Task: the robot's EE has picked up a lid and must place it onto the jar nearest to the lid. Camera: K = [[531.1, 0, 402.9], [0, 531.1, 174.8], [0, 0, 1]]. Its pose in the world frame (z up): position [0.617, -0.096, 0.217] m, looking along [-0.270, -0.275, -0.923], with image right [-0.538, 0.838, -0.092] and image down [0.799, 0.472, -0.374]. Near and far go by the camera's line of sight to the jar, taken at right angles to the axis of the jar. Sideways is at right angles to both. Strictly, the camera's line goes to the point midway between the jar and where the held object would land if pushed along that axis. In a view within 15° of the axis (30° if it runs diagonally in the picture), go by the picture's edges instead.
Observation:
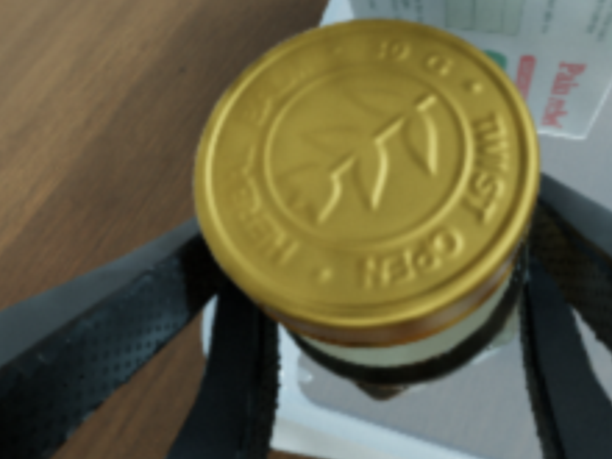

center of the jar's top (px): [385, 227]
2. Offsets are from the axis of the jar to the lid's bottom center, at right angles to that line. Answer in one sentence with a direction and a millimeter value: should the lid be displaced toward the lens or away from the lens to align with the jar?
It should be displaced 4.0 mm toward the lens.
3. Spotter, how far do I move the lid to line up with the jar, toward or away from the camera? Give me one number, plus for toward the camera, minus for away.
+4.0 mm
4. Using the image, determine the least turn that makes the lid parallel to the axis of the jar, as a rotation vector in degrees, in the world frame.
[-1, 4, 0]
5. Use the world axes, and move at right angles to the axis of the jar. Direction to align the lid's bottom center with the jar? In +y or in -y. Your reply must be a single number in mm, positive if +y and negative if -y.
2.9
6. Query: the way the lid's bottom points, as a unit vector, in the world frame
[0.08, 0.01, -1.00]
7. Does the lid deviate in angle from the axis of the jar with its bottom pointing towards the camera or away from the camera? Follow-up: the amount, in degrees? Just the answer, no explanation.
towards, 3°
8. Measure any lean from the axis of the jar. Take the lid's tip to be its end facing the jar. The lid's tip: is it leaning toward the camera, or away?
toward
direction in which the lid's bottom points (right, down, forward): [0.06, 0.44, 0.90]
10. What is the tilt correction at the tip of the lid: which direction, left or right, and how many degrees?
Right, 3°
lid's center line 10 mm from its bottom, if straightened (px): [361, 155]
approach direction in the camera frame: [0.09, 0.37, 0.92]
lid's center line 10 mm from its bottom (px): [363, 149]
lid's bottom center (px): [373, 186]
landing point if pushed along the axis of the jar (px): [379, 199]
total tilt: 4°
